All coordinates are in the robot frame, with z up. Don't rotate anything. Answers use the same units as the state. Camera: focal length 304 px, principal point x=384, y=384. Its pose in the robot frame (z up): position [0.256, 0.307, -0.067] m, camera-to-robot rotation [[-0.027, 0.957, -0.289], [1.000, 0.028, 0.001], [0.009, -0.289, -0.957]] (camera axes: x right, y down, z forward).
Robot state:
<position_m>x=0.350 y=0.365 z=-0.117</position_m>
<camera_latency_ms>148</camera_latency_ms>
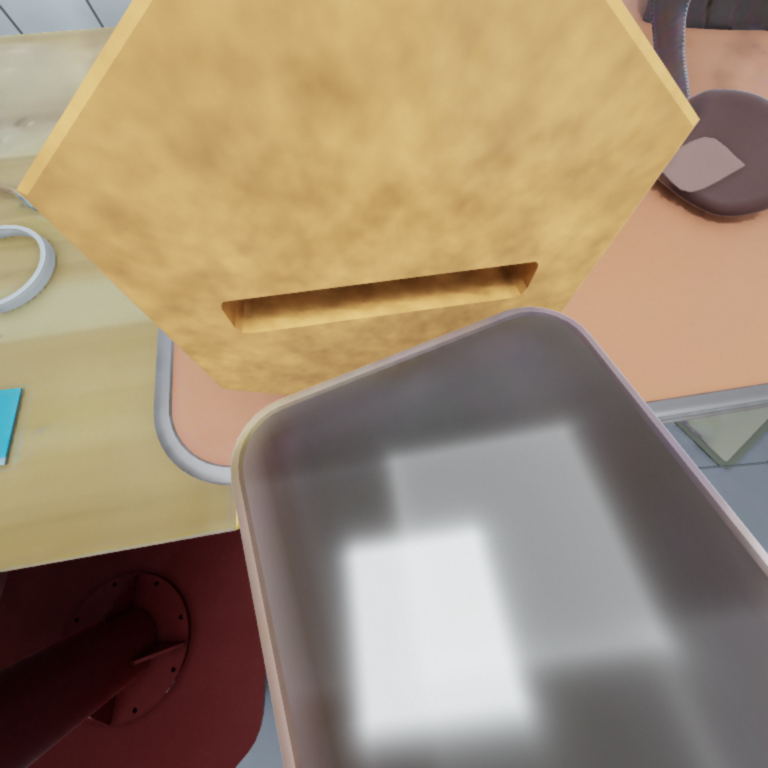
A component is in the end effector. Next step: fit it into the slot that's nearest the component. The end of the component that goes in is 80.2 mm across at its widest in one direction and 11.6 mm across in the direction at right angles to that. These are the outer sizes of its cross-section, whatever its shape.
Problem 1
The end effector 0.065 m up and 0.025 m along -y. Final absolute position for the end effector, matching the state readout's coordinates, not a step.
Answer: x=0.350 y=0.340 z=-0.052
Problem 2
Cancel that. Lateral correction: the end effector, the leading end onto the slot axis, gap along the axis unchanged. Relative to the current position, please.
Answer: x=0.000 y=0.000 z=0.000
